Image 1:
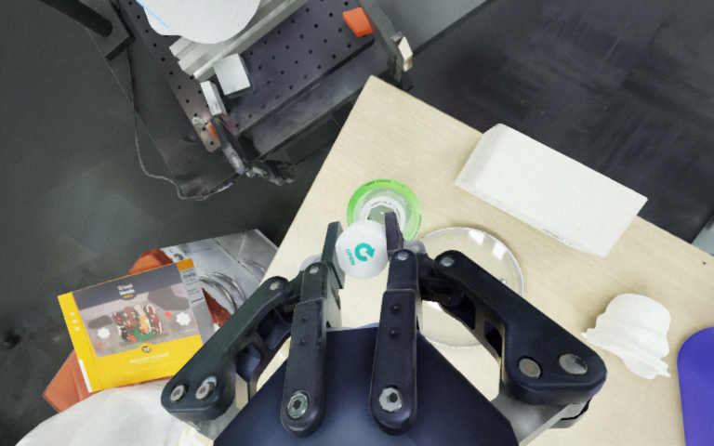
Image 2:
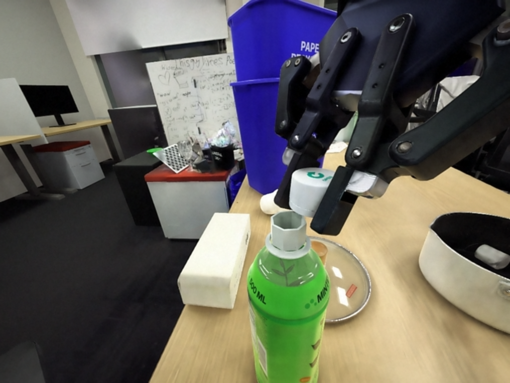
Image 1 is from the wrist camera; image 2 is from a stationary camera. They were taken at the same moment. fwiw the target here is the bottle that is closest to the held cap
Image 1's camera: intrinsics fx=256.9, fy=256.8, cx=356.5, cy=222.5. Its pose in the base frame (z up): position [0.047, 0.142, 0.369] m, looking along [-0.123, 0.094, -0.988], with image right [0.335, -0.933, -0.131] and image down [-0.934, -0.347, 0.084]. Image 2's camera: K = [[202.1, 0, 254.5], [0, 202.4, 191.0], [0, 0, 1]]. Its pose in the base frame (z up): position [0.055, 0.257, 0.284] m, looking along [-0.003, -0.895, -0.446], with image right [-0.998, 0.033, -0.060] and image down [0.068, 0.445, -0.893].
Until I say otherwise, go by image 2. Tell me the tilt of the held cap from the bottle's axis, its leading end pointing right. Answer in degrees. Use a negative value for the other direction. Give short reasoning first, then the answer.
Leading end at [312, 205]
20 mm back along its center line: [317, 176]
If it were straight, that would be at [315, 176]
The difference has a component of 1.9 px right
At about 1.76 px/mm, that's 1.9 / 1.76 = 1.1 mm
Its tail end leans asin(1.1 / 20) = 3° that way, so its leading end points left
Final answer: -3

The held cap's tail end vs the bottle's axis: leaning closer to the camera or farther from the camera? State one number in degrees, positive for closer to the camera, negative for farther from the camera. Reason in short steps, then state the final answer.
Leading end at [312, 205]
20 mm back along its center line: [317, 176]
If it were straight, that would be at [315, 176]
The difference has a component of 0.2 px farther from the camera
At about 0.65 px/mm, that's 0.2 / 0.65 = 0.3 mm
Its tail end leans asin(0.3 / 20) = 1° that way, so its leading end points closer to the camera
Final answer: -1
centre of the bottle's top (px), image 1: [381, 221]
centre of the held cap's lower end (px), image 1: [366, 244]
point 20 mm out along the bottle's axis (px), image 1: [380, 224]
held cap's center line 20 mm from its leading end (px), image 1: [361, 252]
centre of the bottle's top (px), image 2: [288, 219]
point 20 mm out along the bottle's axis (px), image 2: [288, 193]
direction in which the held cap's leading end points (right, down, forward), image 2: [0.00, 0.90, 0.45]
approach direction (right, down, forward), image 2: [0.06, 0.89, 0.45]
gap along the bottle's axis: 12.1 mm
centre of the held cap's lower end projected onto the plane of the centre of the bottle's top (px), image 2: [311, 221]
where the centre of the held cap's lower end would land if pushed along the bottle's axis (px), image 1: [368, 241]
